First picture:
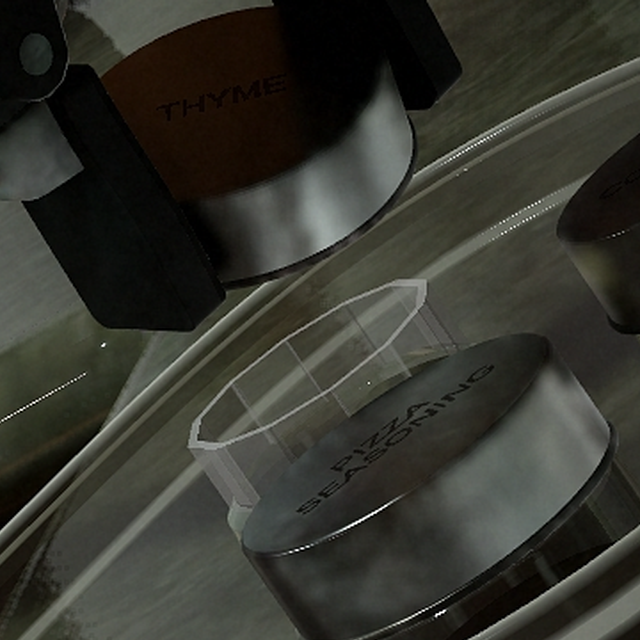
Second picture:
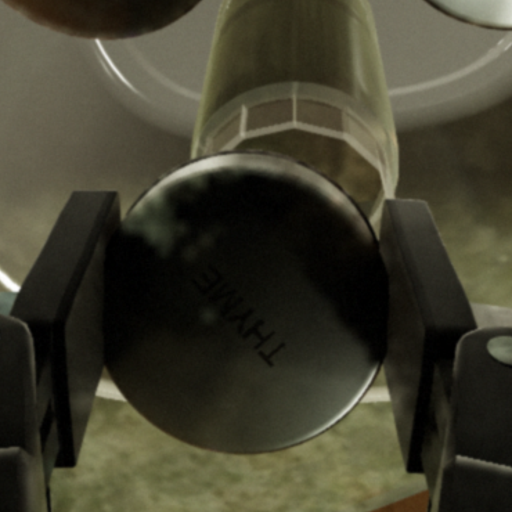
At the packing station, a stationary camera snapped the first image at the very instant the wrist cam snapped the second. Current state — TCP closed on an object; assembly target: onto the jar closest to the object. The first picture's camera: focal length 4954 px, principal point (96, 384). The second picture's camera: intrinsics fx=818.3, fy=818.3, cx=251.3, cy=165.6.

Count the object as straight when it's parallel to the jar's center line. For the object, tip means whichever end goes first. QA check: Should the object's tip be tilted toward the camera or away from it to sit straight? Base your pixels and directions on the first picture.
The tip should be tilted 22° toward the camera.
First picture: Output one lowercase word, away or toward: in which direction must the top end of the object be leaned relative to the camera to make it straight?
away
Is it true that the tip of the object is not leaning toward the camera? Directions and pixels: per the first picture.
Yes
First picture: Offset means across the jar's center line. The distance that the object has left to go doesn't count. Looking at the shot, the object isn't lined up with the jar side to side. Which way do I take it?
Left
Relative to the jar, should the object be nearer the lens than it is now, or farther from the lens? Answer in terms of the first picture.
Nearer
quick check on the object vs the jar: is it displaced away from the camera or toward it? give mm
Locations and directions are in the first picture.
away from the camera, 3 mm
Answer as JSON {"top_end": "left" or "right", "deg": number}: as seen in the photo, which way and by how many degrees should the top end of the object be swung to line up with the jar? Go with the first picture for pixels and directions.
{"top_end": "left", "deg": 13}
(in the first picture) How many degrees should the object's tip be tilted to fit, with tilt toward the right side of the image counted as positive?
13°
